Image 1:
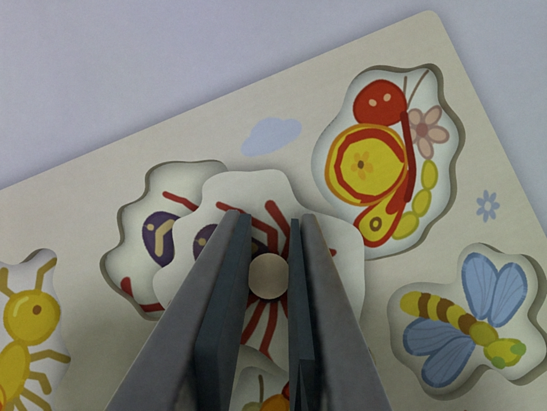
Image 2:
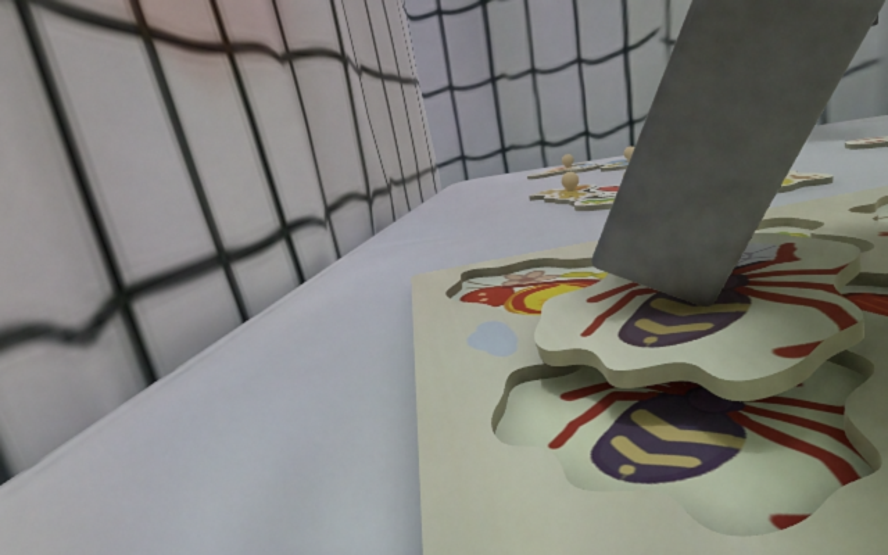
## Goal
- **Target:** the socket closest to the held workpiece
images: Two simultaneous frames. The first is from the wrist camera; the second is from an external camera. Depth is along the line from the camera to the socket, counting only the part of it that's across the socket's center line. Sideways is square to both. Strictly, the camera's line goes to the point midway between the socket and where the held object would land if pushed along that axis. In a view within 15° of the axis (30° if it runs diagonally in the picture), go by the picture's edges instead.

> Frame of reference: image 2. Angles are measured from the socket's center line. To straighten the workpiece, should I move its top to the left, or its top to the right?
Top to the right

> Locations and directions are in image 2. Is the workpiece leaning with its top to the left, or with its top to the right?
Top to the left

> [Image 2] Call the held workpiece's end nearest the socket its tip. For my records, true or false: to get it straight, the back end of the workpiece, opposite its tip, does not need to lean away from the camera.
False

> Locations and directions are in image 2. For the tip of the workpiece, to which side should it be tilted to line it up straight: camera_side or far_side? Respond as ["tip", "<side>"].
["tip", "camera_side"]

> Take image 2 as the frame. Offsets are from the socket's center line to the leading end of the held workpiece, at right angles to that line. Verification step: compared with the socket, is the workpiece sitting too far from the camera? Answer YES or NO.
YES

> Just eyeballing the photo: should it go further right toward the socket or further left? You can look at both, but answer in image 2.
It should go further left.
